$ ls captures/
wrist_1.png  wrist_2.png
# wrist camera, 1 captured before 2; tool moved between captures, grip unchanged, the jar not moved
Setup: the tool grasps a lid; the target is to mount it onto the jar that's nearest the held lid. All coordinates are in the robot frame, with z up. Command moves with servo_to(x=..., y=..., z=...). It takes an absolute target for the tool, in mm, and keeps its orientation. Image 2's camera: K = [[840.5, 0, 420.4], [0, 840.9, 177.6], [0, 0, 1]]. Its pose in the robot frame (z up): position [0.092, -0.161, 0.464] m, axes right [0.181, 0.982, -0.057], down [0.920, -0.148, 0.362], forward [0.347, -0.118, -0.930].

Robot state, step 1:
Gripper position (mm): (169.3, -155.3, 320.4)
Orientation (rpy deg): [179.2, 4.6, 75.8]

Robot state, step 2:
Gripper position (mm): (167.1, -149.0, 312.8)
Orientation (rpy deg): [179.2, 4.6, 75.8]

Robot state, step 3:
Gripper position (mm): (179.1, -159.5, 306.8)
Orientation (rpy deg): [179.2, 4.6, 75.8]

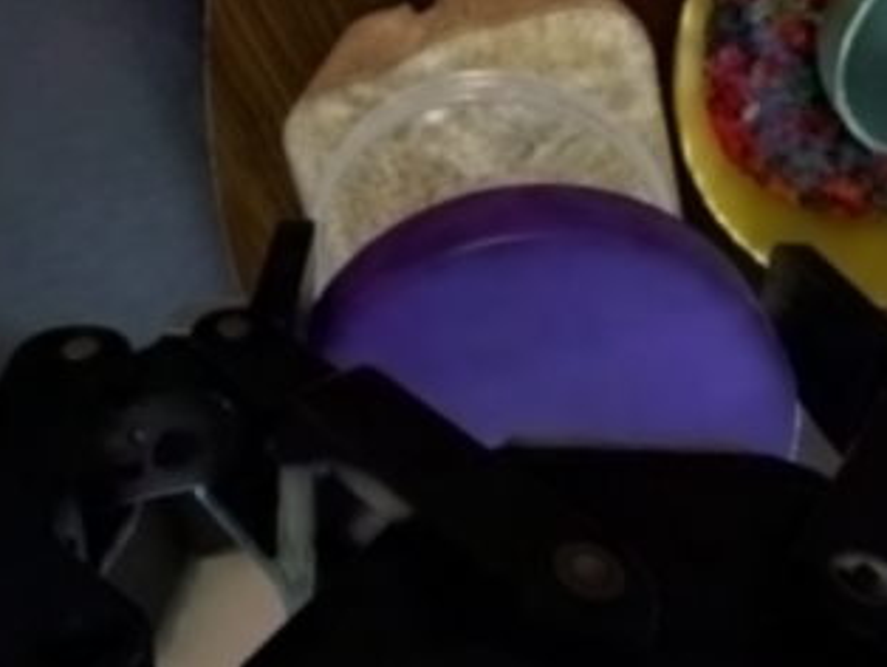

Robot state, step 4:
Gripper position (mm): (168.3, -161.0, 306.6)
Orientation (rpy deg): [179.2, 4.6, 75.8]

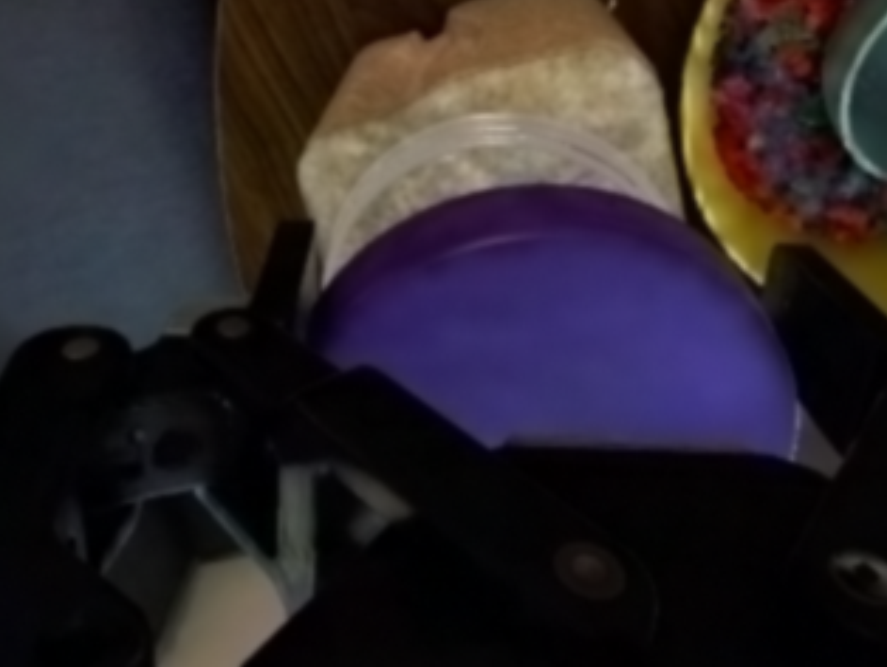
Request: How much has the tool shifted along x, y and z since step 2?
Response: (1.2, -12.0, -6.2)
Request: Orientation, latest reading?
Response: [179.2, 4.6, 75.8]
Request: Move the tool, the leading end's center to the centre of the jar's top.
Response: servo_to(x=169.3, y=-164.9, z=270.8)
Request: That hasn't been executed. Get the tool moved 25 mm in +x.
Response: servo_to(x=193.3, y=-161.0, z=306.6)
